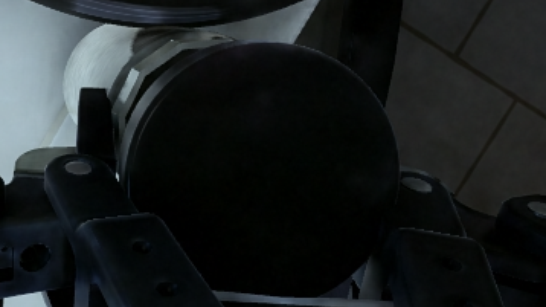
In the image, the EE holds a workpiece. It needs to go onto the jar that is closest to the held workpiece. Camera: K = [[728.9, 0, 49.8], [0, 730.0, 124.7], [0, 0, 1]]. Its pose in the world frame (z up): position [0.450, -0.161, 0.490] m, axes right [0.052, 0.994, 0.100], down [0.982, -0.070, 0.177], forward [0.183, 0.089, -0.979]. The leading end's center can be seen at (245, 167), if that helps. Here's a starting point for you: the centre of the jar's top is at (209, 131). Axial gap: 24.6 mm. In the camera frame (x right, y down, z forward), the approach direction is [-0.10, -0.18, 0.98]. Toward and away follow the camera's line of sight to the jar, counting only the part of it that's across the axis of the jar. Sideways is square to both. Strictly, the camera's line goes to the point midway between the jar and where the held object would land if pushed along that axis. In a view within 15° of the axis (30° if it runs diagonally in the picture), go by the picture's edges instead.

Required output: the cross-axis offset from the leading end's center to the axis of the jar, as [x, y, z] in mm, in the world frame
[-1.8, 1.4, 0.0]
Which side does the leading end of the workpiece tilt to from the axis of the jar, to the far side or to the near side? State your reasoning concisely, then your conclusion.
If it were straight, the workpiece would be seen about 25° from end-on
It's seen about 20° from end-on
Its back end leans 25 - 20 = 5° to the near side, so its leading end points to the far side
Answer: far side
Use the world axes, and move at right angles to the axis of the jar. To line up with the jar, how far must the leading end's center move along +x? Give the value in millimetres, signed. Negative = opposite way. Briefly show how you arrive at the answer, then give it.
Move toward the bottom of the picture ≈ -2.3 mm, along [0.82, -0.57, 0.00]
Move to the far side ≈ 0.1 mm, along [0.57, 0.82, 0.00]
x: -2.3 × 0.82 + 0.1 × 0.57 = -1.8 mm
Answer: -1.8
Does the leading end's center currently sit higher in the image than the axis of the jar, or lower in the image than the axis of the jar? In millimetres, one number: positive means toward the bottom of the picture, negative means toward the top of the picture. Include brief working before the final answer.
Leading end at (245, 167), jar at (209, 131)
Gap along the axis ≈ 24.6 mm
Pushed straight on, it lands at (202, 140)
Its miss has a component of 11.1 px toward the bottom of the picture
Scale that way ≈ 4.84 px/mm
Offset = 11.1 / 4.84 = 2.3 mm
Answer: 2.3
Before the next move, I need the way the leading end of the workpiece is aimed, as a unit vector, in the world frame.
[0.02, 0.10, -0.99]
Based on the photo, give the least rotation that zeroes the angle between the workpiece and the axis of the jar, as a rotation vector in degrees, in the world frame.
[-6, 1, 0]
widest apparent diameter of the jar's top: 186 px
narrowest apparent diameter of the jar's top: 173 px
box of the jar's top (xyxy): [118, 39, 297, 219]
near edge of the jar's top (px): (132, 83)
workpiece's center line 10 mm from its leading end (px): (261, 181)
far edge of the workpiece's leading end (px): (349, 232)
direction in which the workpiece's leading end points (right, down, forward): [0.00, -0.16, 0.99]
